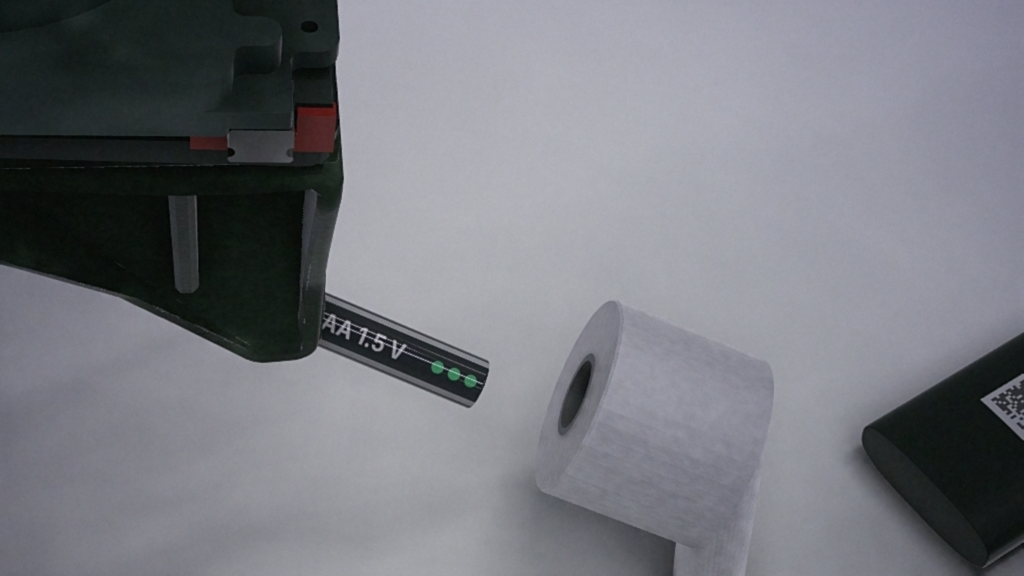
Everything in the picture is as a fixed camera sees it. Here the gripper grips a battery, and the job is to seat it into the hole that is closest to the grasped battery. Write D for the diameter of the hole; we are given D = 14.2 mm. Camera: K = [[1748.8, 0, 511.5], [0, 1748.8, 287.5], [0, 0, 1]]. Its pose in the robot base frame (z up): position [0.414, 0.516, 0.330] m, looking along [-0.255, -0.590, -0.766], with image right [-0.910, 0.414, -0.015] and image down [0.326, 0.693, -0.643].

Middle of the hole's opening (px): (576, 394)
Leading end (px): (480, 385)
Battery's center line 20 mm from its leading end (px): (387, 346)
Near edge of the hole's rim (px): (584, 397)
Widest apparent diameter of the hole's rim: 73 px
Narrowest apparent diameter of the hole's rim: 17 px
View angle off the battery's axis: 77°
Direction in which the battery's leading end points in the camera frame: [0.90, 0.39, 0.22]
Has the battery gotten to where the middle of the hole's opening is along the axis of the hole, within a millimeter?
No
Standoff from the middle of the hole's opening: 18 mm
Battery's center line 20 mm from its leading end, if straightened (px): (385, 348)
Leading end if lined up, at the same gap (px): (491, 361)
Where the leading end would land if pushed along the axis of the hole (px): (564, 417)
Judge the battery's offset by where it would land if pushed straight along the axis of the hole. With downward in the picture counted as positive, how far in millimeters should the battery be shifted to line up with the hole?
-5 mm
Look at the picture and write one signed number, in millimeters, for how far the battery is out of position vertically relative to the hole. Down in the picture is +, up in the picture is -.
+5 mm
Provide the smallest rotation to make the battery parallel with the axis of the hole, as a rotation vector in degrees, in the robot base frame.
[2, 2, 0]
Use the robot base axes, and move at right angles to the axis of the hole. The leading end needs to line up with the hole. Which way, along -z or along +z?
+z
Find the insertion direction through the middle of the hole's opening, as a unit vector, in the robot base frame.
[-0.76, 0.53, -0.39]
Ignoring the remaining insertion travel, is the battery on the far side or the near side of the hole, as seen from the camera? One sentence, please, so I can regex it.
It is on the far side.
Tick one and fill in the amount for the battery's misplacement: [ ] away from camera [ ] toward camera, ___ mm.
Away from camera, 2 mm
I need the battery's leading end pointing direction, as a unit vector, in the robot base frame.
[-0.75, 0.51, -0.43]
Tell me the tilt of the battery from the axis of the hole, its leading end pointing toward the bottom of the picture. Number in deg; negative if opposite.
+1
